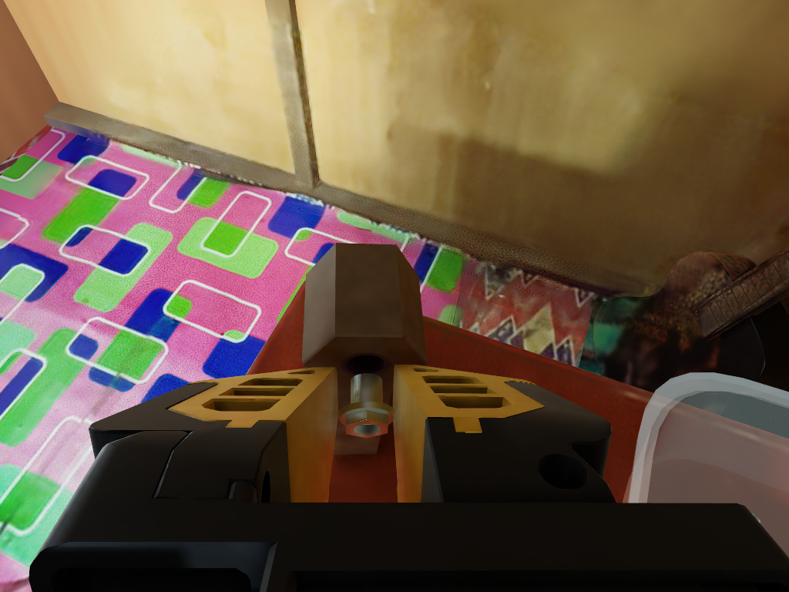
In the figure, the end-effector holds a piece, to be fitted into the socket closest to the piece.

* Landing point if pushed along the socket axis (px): (366, 369)
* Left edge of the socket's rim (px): (345, 365)
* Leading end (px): (366, 380)
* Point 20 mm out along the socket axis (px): (367, 441)
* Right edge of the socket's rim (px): (385, 364)
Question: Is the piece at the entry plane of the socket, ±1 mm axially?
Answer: No
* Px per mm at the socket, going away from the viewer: 1.9
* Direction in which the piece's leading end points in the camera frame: [-0.04, -0.82, 0.57]
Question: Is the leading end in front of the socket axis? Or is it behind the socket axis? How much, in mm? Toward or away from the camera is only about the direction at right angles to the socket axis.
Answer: Behind, 2.7 mm
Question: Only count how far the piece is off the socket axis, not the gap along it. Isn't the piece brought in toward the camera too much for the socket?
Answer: No
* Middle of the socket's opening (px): (365, 364)
